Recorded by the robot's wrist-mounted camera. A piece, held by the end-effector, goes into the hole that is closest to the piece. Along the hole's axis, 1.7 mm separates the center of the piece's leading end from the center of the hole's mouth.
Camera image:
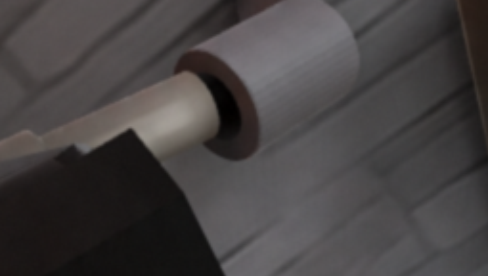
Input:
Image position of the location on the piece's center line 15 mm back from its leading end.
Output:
[141, 131]

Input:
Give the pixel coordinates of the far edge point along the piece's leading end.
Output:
[188, 111]

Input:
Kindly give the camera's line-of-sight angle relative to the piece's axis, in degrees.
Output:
67.0°

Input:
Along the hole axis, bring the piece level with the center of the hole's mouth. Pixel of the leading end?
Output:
[205, 100]

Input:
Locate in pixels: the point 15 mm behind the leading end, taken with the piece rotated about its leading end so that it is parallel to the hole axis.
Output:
[147, 134]

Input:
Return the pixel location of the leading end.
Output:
[200, 103]

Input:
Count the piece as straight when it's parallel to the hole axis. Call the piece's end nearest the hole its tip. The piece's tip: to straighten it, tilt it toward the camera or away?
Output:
Away, by 10.2°.

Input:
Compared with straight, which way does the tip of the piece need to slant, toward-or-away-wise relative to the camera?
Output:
Away from the camera

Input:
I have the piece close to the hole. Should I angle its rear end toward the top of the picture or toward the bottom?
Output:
Bottom

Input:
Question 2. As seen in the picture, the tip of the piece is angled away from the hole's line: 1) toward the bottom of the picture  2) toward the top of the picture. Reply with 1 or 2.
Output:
1

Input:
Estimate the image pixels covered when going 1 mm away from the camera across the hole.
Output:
2.6

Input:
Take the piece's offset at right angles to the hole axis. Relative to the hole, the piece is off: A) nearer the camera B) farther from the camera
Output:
B

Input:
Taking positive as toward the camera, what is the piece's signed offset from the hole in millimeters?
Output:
-1 mm

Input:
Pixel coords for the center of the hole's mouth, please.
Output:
[213, 107]
